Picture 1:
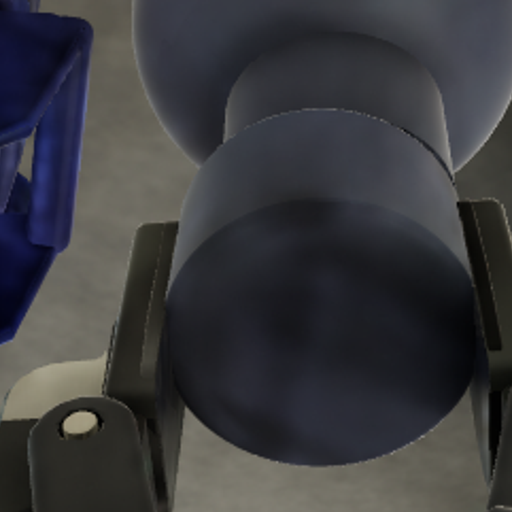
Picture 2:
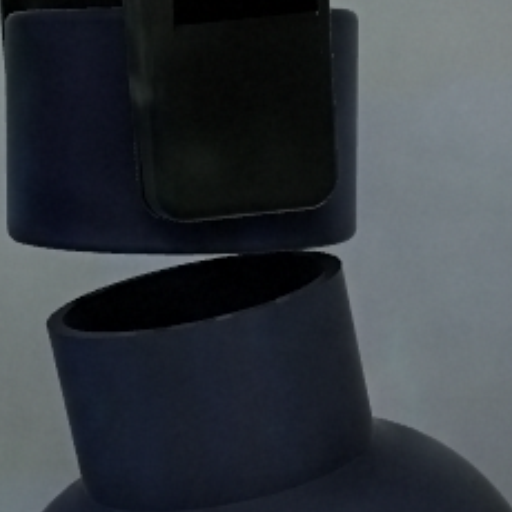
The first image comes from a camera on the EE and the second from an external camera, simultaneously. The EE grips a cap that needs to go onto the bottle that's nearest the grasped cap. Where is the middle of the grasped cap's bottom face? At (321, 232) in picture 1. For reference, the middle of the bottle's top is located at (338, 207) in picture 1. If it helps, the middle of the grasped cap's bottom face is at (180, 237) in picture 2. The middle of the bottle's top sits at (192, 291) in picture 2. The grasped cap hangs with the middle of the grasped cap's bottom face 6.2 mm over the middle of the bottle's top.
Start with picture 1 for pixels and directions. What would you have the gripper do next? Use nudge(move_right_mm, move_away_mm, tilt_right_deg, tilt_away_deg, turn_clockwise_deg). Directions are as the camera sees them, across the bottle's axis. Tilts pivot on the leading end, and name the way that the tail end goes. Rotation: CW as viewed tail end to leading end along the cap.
nudge(2.8, 0.9, 0, 13, 0)
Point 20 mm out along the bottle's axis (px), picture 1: (343, 305)
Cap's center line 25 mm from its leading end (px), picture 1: (322, 332)
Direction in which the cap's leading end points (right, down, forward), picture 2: [0.01, 0.99, 0.11]
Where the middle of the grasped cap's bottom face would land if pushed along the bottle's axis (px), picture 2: (191, 286)
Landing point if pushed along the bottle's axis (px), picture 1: (320, 204)
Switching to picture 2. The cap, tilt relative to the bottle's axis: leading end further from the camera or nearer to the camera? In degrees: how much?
Nearer, 5 degrees
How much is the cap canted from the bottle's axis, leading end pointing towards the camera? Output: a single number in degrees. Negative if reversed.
5
